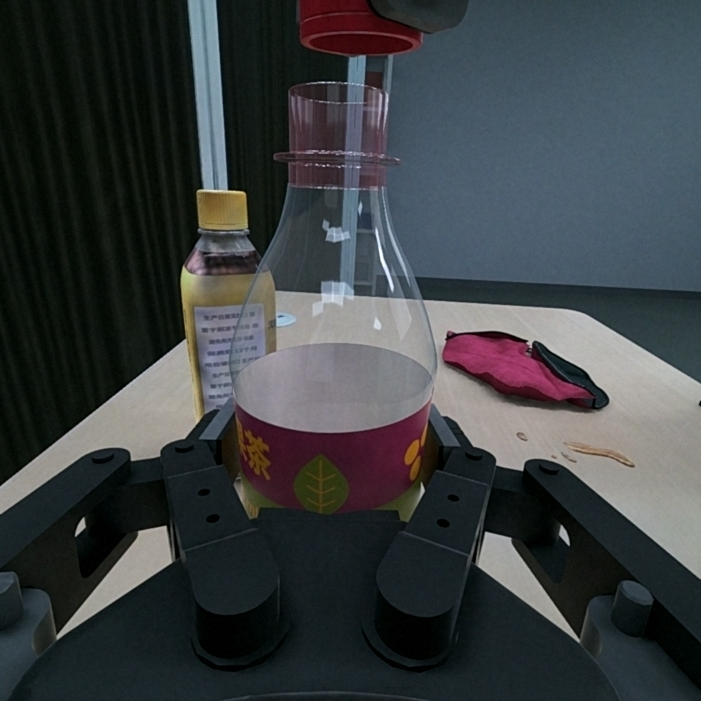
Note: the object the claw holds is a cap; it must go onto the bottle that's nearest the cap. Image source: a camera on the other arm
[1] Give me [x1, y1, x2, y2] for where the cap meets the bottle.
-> [250, 0, 470, 220]
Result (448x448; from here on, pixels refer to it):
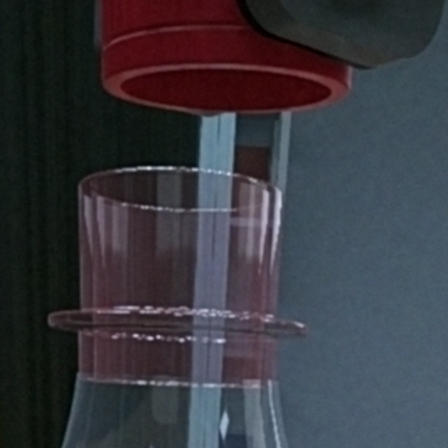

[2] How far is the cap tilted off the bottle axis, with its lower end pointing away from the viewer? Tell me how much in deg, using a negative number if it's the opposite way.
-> 6.0

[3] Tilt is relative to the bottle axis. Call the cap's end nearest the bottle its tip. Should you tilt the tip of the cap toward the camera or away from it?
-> toward

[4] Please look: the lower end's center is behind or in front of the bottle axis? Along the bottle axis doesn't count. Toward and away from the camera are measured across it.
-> Behind

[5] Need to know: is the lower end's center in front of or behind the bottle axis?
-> Behind

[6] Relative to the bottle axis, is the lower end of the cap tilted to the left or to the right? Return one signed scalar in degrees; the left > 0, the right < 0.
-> -1.4

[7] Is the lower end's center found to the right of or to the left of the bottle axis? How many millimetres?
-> Right, 4.8 mm

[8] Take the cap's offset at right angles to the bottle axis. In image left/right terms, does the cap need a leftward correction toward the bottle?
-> Yes
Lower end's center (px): [225, 91]
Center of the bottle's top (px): [181, 190]
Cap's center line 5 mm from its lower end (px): [227, 38]
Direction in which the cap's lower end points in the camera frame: [-0.03, 0.88, 0.48]
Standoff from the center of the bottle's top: 10.8 mm
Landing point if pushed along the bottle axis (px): [220, 197]
